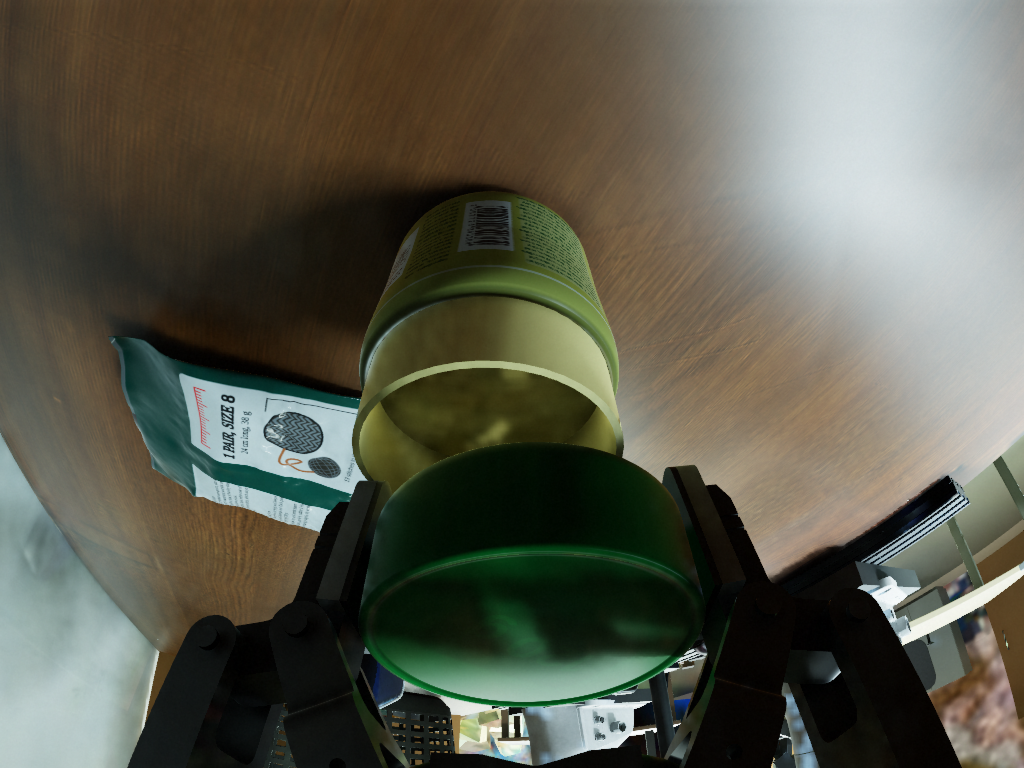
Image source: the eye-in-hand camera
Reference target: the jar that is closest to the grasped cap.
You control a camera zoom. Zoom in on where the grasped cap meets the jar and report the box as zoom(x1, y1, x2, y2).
zoom(230, 230, 730, 730)
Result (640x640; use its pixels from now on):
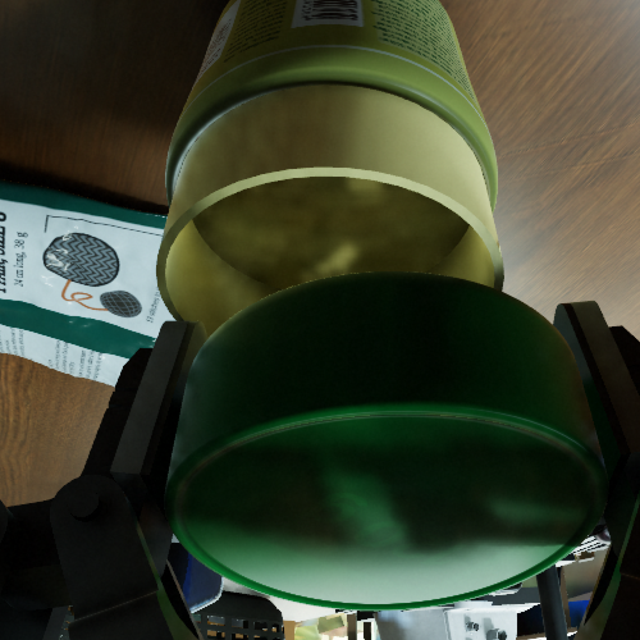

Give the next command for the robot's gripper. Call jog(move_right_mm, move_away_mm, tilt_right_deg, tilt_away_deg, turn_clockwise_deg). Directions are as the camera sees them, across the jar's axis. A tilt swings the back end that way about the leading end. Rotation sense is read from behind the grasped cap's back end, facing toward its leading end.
jog(-9.0, -11.1, 1, 13, 0)

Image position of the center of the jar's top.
(329, 297)

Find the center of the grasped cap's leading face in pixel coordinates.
(383, 424)

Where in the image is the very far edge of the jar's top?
(335, 381)

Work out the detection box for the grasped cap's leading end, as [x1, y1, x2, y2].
[186, 270, 579, 517]

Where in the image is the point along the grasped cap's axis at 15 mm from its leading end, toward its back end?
(386, 497)

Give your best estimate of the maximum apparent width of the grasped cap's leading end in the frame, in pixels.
393

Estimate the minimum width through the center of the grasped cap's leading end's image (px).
246

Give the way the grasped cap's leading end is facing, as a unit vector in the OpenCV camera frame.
[0.00, -0.52, 0.85]

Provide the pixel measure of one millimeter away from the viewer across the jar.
3.3

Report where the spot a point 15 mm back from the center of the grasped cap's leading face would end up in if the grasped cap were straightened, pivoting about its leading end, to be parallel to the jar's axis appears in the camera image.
(387, 505)

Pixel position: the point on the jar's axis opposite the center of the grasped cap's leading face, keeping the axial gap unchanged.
(328, 396)

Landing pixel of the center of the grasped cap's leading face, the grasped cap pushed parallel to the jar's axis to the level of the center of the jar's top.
(379, 330)
